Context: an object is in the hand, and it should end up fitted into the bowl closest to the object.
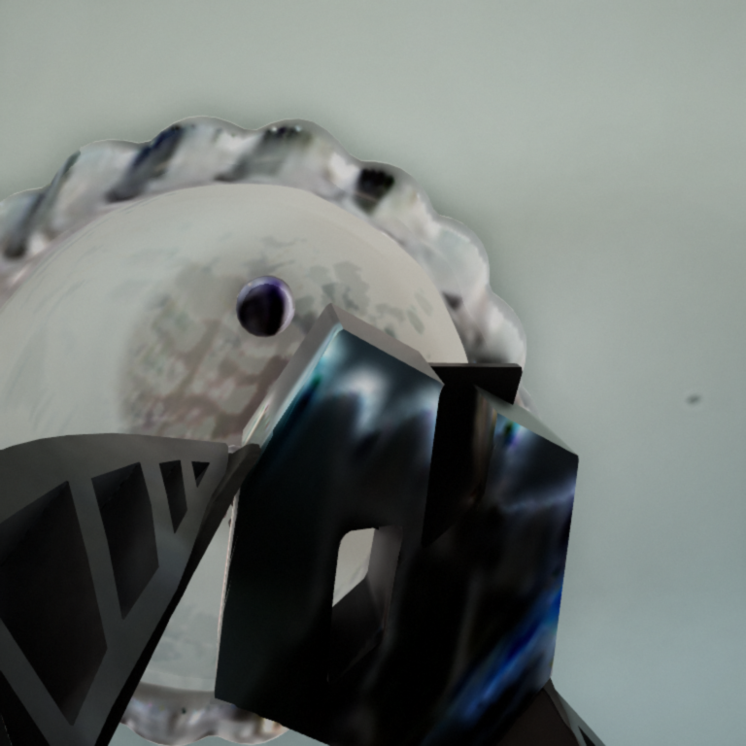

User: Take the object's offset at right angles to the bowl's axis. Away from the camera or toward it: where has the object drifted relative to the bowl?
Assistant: Away from it
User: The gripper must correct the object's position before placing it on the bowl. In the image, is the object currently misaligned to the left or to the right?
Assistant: To the right
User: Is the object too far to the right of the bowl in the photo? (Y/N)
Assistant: Y
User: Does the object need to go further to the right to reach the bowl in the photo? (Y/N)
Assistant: N
